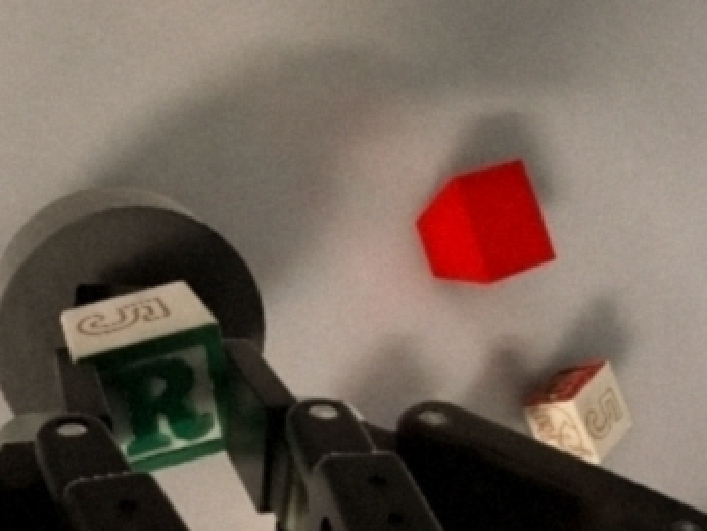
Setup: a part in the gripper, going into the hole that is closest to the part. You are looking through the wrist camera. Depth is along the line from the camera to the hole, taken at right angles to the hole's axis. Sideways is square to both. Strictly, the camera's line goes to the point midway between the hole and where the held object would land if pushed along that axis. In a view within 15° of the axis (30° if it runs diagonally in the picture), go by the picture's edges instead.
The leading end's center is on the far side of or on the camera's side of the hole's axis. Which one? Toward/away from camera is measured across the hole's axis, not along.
camera's side
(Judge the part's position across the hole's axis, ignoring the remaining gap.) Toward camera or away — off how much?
3.4 mm toward the camera.
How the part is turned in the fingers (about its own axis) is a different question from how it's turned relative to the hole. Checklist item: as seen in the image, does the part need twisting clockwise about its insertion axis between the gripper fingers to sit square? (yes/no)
Yes
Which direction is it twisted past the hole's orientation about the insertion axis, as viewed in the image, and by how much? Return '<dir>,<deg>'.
counterclockwise,18
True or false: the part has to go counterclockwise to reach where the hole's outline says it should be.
False.
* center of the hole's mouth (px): (132, 345)
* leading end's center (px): (135, 353)
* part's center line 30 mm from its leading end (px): (158, 405)
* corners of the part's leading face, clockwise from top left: (58, 311), (184, 278), (207, 392), (88, 424)
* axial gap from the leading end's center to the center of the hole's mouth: 13.3 mm
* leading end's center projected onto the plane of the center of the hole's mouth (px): (126, 335)
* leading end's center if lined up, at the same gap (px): (142, 364)
